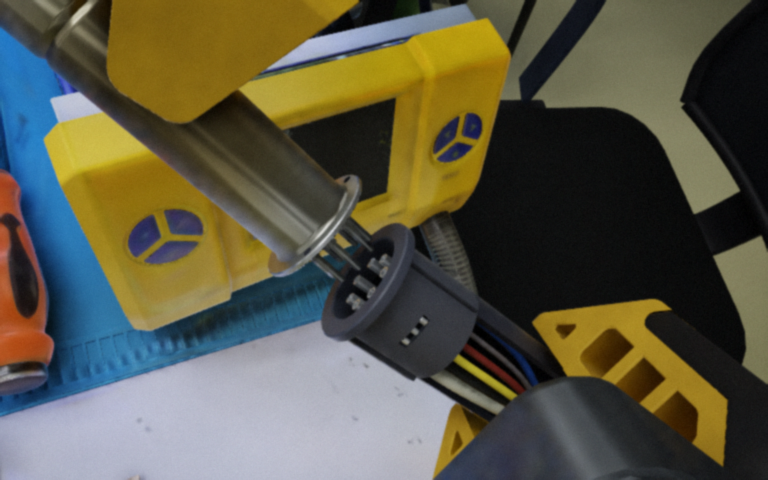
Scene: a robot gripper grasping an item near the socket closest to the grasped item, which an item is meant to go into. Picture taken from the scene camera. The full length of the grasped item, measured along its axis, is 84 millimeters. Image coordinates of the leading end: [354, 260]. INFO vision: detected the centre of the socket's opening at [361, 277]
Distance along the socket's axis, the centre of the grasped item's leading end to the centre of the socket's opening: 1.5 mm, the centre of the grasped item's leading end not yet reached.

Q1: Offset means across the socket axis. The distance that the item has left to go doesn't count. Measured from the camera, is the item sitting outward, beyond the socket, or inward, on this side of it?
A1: Outward
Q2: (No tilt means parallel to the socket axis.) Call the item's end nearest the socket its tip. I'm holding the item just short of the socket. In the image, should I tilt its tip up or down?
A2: Up
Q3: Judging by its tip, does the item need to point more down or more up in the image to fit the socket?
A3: up
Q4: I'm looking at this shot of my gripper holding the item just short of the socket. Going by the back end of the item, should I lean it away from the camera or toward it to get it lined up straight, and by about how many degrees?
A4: Away from the camera, 4°
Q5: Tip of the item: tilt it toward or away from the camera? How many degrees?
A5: Toward, 4°
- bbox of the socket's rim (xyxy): [332, 237, 393, 318]
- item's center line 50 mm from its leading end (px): [179, 105]
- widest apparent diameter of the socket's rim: 95 px
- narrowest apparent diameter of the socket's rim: 33 px
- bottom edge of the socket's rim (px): [334, 316]
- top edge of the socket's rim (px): [389, 238]
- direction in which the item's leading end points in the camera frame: [0.67, 0.63, 0.40]
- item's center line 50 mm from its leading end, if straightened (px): [163, 126]
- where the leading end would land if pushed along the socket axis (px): [359, 263]
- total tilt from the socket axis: 7°
